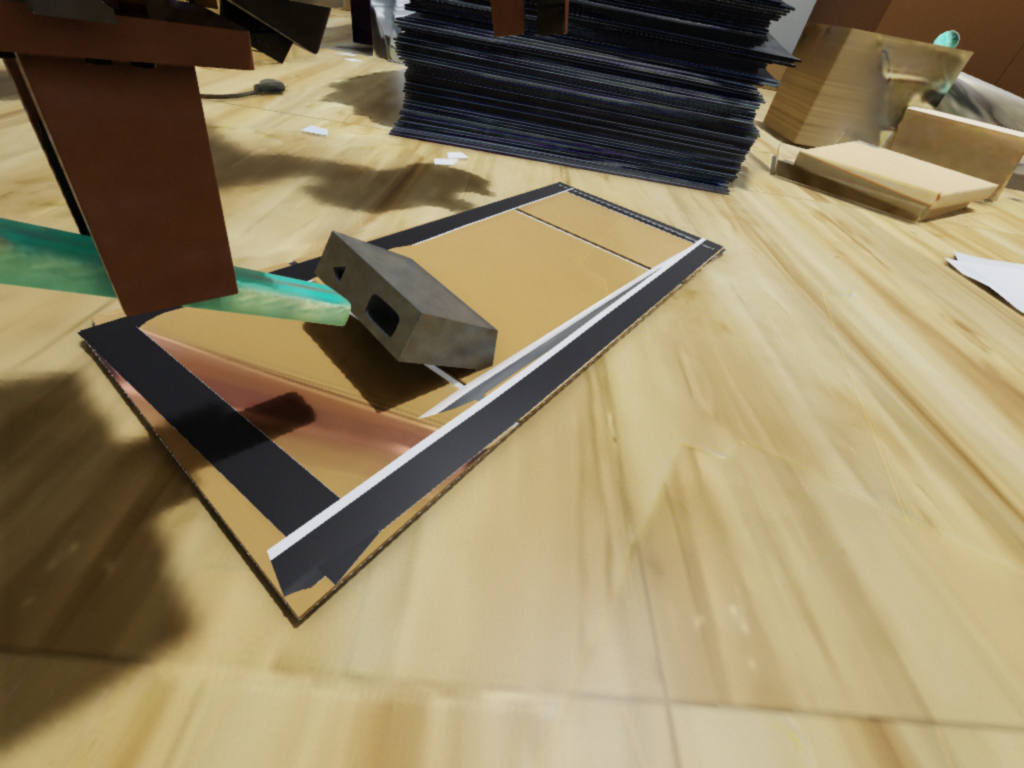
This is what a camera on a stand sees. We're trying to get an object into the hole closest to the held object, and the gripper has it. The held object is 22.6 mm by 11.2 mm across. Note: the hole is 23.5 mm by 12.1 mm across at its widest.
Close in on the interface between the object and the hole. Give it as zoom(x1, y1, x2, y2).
zoom(160, 200, 440, 480)
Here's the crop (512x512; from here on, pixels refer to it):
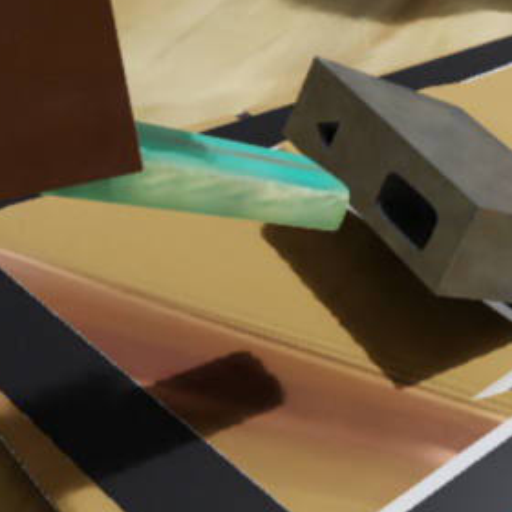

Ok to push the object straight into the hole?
Not yet. Roll the object 6° clockwise, as seen from its rear end. Then guide it straight in.

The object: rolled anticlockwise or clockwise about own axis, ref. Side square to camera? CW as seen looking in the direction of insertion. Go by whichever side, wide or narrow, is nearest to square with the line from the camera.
Clockwise

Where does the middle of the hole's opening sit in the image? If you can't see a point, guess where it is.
(405, 211)

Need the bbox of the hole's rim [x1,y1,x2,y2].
[375, 172, 437, 250]

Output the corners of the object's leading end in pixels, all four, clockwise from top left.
(304, 152), (357, 191), (342, 236), (290, 195)

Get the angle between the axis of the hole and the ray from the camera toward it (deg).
51°

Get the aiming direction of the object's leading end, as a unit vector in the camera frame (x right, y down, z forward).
[0.54, 0.00, 0.84]

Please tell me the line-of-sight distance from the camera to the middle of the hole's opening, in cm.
21.3 cm

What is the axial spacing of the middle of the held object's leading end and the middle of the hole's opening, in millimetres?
23 mm

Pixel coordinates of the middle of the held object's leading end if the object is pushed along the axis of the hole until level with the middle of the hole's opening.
(406, 210)

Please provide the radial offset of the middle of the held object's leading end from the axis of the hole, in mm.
0 mm
